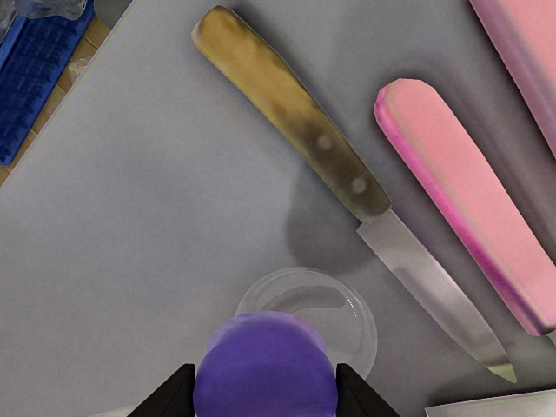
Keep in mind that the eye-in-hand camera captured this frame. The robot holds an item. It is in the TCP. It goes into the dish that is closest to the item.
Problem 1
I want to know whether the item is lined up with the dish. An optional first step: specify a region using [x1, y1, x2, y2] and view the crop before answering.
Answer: [150, 97, 470, 417]
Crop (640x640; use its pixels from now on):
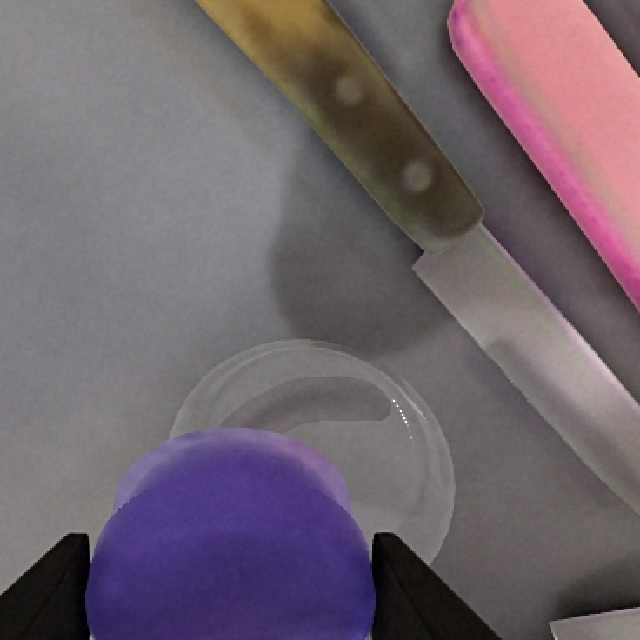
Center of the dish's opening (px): [305, 480]
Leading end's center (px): [232, 512]
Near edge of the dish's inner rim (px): [347, 354]
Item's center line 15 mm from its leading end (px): [230, 600]
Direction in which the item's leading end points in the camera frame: [-0.01, -0.49, 0.87]
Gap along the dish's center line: 37.6 mm
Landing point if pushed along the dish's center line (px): [269, 425]

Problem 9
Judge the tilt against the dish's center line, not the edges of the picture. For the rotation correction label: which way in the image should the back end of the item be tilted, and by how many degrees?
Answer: Left, 16°

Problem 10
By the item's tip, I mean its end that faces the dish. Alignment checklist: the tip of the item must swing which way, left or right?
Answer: right

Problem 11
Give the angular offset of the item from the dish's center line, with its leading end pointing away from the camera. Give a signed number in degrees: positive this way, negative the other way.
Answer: -20

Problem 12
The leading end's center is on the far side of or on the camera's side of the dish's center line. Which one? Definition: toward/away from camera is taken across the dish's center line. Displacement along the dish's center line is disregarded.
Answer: Camera's side

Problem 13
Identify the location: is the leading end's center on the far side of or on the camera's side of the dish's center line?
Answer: Camera's side
